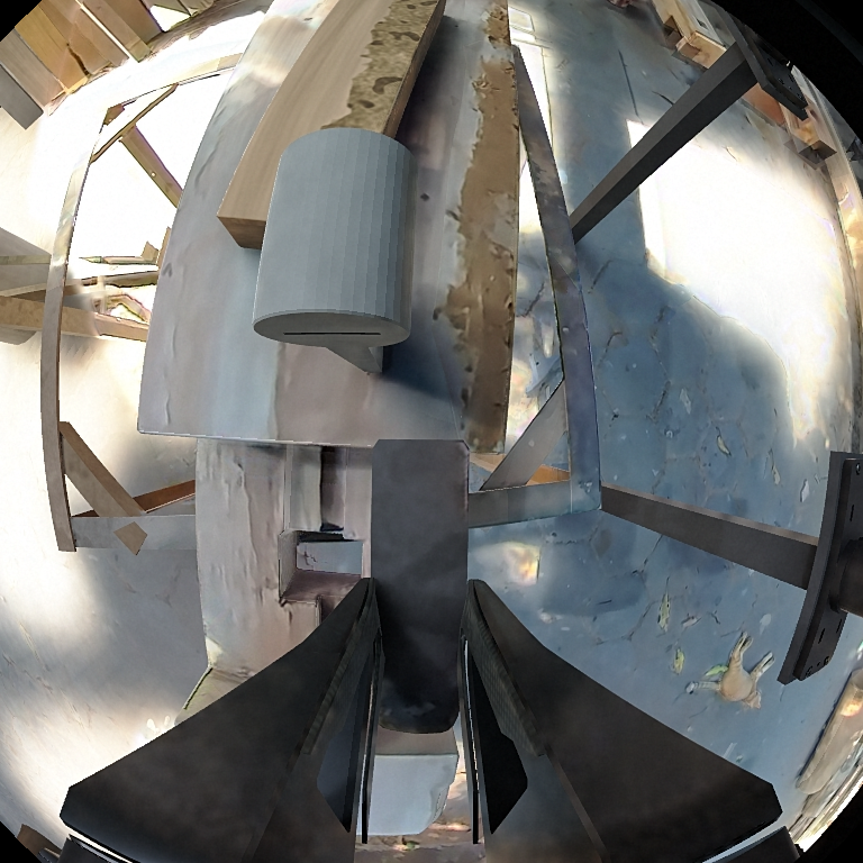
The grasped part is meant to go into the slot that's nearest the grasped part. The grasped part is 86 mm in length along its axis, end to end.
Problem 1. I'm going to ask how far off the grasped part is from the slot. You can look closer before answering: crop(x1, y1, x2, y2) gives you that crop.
crop(170, 270, 680, 780)
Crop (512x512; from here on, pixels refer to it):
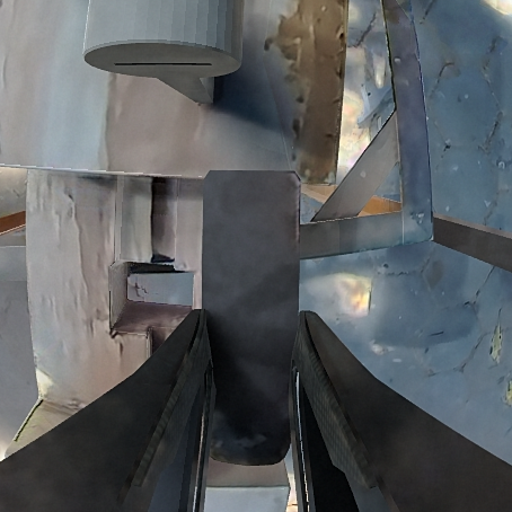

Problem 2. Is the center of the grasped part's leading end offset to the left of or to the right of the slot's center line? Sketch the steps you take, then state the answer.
Leading end at (252, 170), slot at (161, 63)
Gap along the axis ≈ 24.8 mm
Pushed straight in, it lands at (256, 63)
Its miss has a component of 94.8 px right
Scale that way ≈ 4.22 px/mm
Offset = 94.8 / 4.22 = 22.5 mm
Answer: Right

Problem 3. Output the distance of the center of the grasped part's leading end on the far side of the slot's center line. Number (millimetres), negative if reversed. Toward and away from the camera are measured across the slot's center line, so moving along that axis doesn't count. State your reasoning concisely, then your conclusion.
Leading end at (252, 170), slot at (161, 63)
Gap along the axis ≈ 24.8 mm
Pushed straight in, it lands at (256, 63)
Its miss has a component of 4.3 px to the near side
Scale that way ≈ 0.94 px/mm
Offset = 4.3 / 0.94 = 4.6 mm
Answer: -4.6

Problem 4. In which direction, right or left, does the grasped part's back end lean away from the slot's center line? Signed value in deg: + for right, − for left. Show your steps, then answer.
Leading end at (252, 170)
50 mm back along its center line: (249, 366)
If it were straight, that would be at (246, 366)
The difference has a component of 2.5 px right
At about 3.92 px/mm, that's 2.5 / 3.92 = 0.6 mm
Its back end leans asin(0.6 / 50) = 1° that way, so its leading end points left
Answer: 1
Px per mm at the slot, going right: 4.1
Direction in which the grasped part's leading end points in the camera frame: [0.02, -1.00, -0.01]
